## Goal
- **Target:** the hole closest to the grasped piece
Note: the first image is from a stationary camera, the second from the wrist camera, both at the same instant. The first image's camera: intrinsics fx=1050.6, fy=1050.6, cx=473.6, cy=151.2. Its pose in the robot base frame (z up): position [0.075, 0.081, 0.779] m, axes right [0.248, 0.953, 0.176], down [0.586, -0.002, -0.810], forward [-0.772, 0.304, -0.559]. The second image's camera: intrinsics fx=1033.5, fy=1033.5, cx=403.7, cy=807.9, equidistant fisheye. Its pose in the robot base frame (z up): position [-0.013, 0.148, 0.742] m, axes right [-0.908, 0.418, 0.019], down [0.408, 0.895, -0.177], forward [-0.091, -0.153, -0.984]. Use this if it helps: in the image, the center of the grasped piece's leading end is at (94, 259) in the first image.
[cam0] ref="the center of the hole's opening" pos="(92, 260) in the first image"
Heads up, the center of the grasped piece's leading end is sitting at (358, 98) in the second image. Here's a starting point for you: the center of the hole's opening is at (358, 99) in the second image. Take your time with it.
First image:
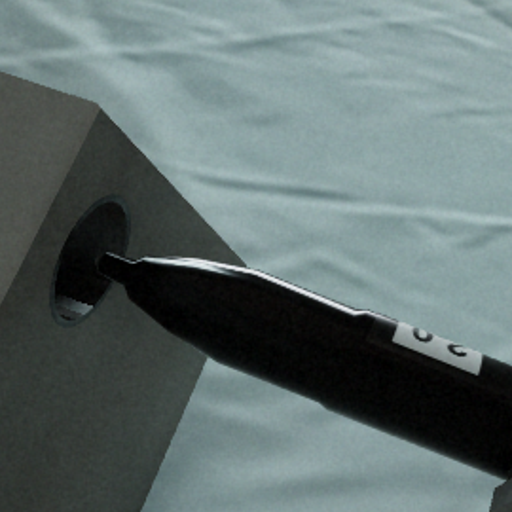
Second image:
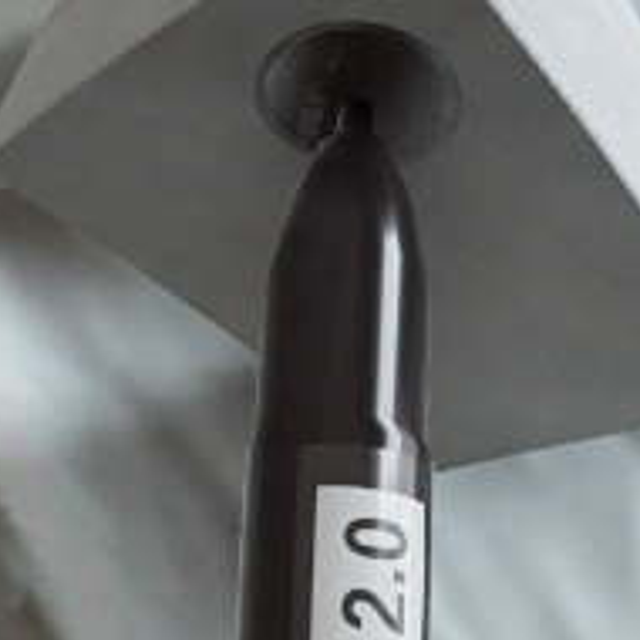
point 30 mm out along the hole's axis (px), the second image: (306, 341)

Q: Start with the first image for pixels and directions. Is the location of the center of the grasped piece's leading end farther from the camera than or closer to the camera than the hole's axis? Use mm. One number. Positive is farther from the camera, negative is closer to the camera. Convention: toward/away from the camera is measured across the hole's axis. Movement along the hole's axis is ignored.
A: 0

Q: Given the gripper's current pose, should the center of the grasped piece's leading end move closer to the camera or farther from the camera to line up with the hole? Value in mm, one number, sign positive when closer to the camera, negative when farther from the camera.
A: 0
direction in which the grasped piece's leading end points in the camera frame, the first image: [-0.93, -0.37, -0.02]
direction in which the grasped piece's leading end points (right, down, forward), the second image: [0.02, -1.00, 0.03]
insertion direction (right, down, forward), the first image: [-0.94, -0.30, 0.14]

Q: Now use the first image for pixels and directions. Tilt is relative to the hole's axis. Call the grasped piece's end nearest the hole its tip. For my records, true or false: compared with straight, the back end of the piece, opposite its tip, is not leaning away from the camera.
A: False

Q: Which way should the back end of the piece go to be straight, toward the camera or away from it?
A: Toward the camera, by 10°.
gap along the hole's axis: 0 mm
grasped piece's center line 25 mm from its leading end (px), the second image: (346, 318)
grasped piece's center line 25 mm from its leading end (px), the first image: (260, 324)

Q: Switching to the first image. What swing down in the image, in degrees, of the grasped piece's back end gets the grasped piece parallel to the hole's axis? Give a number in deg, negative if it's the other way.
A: -2

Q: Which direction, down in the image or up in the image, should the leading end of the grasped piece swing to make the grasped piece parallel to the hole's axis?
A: down
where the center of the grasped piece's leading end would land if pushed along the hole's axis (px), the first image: (92, 258)
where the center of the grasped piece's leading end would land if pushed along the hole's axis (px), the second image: (358, 97)
